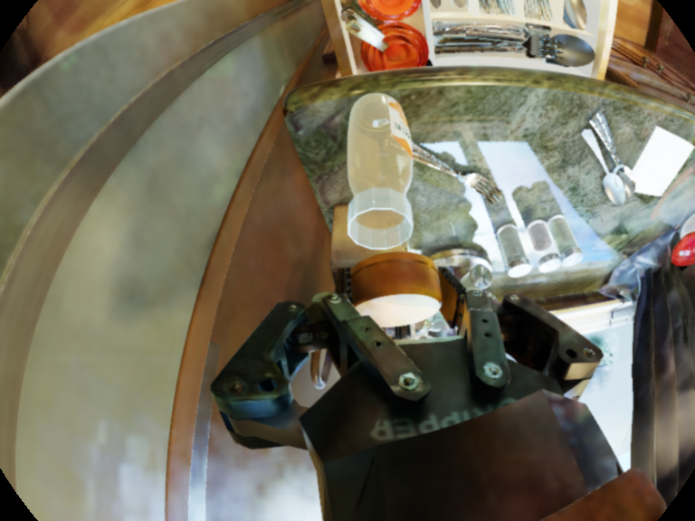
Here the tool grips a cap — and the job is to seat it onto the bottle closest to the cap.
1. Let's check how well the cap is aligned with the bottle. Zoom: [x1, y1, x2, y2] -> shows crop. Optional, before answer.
[290, 150, 480, 340]
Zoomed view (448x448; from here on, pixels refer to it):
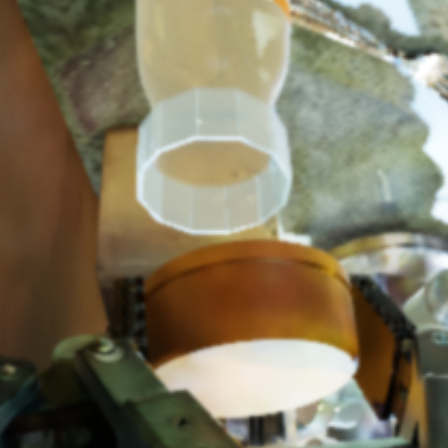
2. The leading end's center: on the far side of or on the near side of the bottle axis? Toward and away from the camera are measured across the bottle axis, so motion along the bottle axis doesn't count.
near side
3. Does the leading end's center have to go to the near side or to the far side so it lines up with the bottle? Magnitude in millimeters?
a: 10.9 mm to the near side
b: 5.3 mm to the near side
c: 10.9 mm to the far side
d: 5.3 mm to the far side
c
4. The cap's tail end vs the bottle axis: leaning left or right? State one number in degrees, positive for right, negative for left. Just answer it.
3
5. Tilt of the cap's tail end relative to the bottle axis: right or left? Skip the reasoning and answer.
right
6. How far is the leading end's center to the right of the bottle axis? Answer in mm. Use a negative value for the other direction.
7.0
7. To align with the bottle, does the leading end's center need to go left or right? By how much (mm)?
7.0 mm left
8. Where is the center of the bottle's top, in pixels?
(213, 189)
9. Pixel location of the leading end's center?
(243, 296)
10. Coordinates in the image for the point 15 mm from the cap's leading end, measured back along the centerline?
(248, 350)
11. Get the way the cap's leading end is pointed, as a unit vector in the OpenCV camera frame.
[-0.01, -0.84, 0.54]
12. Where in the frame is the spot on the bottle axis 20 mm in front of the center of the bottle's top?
(215, 244)
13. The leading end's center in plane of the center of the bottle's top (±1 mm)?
no
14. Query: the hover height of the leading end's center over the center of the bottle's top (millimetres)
43.8
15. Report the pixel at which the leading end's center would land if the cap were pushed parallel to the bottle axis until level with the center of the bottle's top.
(235, 165)
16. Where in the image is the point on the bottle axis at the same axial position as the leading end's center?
(217, 317)
